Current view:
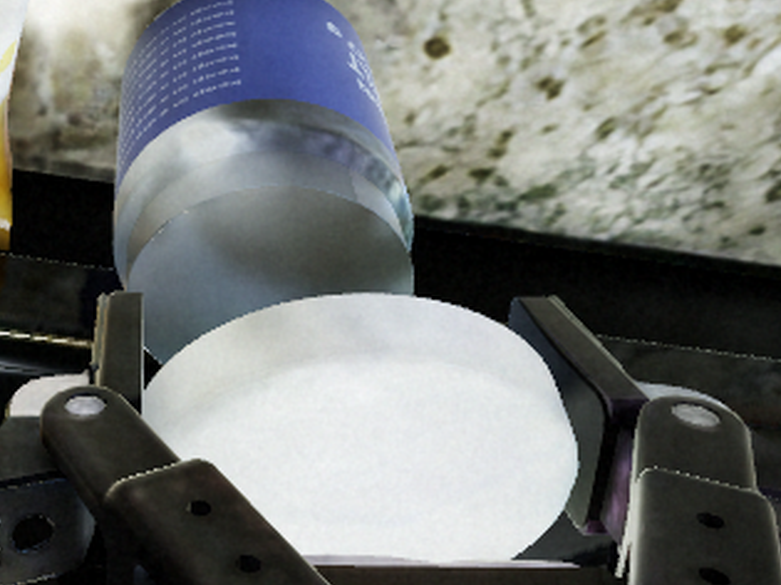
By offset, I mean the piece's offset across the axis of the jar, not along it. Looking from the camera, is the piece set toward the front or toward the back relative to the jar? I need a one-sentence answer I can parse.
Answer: It is set toward the front.

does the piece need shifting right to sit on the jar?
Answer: no
